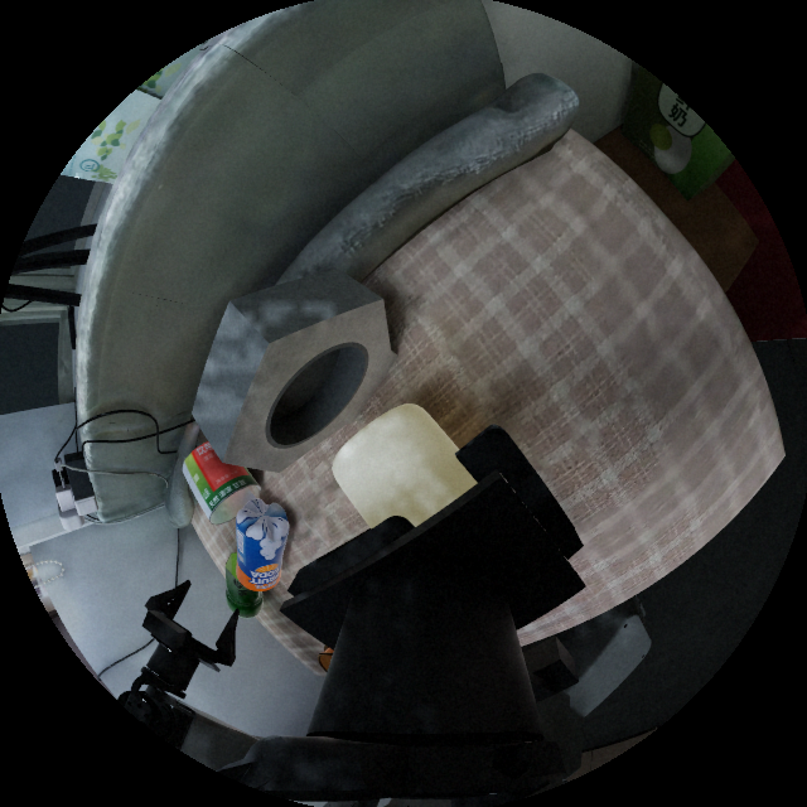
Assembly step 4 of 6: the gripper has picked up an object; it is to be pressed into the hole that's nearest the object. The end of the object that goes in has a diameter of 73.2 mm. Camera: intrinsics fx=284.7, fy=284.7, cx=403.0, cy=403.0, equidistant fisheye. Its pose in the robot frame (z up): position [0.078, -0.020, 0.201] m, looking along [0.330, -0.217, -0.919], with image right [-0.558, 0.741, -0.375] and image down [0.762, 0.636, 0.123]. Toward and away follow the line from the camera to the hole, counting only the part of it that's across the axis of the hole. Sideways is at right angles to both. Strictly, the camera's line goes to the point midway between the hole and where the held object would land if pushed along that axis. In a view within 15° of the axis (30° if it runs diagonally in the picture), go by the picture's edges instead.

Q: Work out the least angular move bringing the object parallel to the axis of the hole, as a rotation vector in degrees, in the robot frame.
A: [-5, 0, 8]
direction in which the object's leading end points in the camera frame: [-0.62, -0.75, 0.25]
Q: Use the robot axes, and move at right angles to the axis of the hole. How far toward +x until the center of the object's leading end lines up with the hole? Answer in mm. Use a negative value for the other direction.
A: -2.9
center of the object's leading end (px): [373, 435]
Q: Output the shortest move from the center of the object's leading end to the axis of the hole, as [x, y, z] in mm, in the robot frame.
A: [-2.9, 0.0, 17.5]
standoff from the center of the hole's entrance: 37.0 mm
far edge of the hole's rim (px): [337, 414]
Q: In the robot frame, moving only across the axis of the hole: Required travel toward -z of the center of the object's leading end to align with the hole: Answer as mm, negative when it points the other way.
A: -17.5
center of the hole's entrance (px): [321, 399]
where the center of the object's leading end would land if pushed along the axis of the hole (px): [334, 399]
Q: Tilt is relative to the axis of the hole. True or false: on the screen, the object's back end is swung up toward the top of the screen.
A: False
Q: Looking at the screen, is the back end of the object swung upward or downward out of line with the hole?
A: downward
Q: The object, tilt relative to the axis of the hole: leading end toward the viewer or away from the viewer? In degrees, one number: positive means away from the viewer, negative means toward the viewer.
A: 1
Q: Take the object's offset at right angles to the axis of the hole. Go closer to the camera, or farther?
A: Closer.
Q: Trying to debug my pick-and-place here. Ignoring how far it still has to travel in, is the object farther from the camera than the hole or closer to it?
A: Farther
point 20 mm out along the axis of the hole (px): [342, 419]
